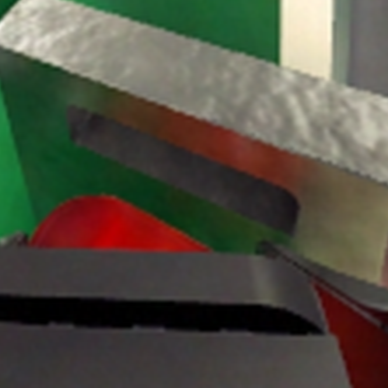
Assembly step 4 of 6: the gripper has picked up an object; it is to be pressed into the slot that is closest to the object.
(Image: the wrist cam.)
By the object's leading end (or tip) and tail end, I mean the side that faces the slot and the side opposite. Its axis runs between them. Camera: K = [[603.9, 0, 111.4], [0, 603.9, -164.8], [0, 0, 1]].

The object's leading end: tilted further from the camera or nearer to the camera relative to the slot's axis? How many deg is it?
0 deg
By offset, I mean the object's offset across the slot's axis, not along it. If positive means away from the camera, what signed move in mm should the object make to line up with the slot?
-12 mm
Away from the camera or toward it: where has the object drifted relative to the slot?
Away from it
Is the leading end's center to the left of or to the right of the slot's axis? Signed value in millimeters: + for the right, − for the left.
6
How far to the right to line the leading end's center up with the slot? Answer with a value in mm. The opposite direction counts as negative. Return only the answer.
-6
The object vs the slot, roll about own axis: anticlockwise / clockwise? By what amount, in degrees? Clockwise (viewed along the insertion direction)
8 deg clockwise
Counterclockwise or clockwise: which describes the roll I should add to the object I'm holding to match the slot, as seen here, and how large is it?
Counterclockwise, 8°.
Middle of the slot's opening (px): (172, 165)
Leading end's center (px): (172, 238)
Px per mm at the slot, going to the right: 4.4
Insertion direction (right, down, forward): [0.46, -0.45, 0.77]
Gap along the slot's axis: 9 mm
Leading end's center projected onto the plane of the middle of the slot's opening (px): (185, 204)
